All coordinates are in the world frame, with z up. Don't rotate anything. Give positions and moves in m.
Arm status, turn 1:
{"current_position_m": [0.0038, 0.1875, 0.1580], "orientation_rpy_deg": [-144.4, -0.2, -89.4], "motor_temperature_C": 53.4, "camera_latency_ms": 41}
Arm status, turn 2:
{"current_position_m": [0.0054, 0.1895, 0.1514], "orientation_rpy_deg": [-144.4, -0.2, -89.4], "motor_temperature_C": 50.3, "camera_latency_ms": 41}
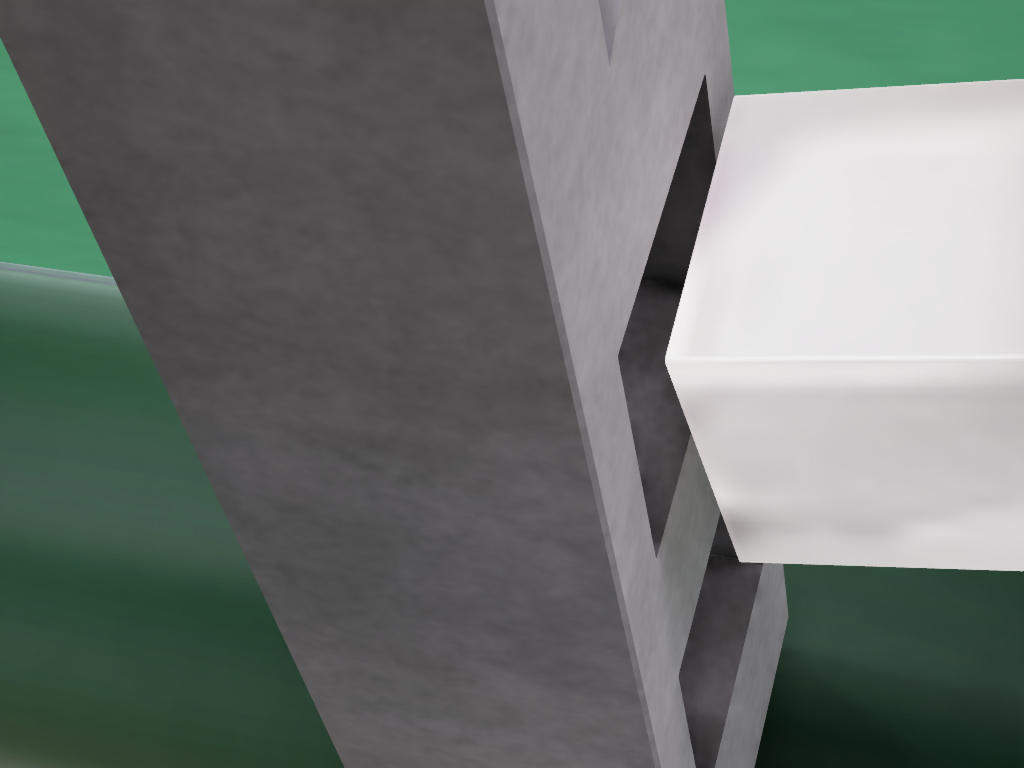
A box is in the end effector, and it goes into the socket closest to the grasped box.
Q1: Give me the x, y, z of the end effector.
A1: [0.0054, 0.1895, 0.1514]
